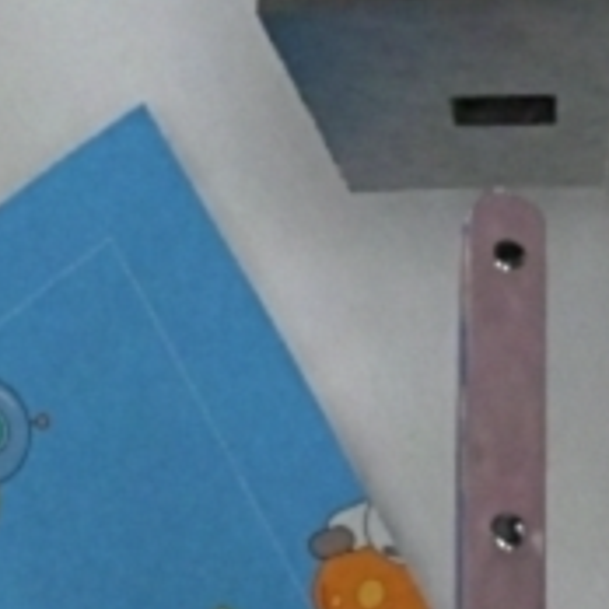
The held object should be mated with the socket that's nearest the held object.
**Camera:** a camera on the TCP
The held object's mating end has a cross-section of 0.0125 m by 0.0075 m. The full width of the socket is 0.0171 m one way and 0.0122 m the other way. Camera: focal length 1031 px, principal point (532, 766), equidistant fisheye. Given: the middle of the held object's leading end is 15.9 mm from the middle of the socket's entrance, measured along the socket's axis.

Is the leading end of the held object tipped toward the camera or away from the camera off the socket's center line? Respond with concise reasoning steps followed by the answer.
If it were straight, the held object would be seen about 69° from end-on
It's seen about 57° from end-on
Its back end leans 69 - 57 = 12° toward the camera, so its leading end points away from the camera
Final answer: Away

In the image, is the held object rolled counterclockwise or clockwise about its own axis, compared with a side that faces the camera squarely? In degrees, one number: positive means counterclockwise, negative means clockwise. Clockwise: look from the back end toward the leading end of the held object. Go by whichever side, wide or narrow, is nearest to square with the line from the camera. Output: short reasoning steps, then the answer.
Across its leading end, its midline runs from (477, 199) to (529, 209)
Square to the camera, that would run from (476, 204) to (530, 204)
So it's rolled about 19° clockwise
Final answer: -19

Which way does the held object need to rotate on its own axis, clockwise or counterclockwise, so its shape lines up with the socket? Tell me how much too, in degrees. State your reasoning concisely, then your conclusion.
Across its leading end, its midline runs from (477, 199) to (529, 209)
Matched to the socket, that would run from (476, 204) to (530, 204)
So it's rolled about 21° clockwise
Final answer: Counterclockwise, 21°

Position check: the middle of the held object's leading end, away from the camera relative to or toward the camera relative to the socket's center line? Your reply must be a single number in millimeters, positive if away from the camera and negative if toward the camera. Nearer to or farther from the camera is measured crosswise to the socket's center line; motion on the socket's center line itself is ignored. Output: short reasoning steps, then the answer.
Leading end at (503, 204), socket at (504, 111)
Gap along the axis ≈ 15.9 mm
Pushed straight in, it lands at (503, 120)
Its miss has a component of 8.9 px away from the camera
Scale that way ≈ 2.52 px/mm
Offset = 8.9 / 2.52 = 3.5 mm
Final answer: +3.5

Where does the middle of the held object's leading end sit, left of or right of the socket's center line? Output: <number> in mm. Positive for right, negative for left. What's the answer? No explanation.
0.0

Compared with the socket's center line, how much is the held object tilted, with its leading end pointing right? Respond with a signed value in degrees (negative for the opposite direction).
0

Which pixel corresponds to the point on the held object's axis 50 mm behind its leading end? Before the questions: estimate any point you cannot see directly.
(500, 488)

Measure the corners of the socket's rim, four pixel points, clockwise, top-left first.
(447, 96), (557, 94), (556, 125), (454, 127)

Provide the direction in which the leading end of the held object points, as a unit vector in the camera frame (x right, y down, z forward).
[0.00, -1.00, 0.04]
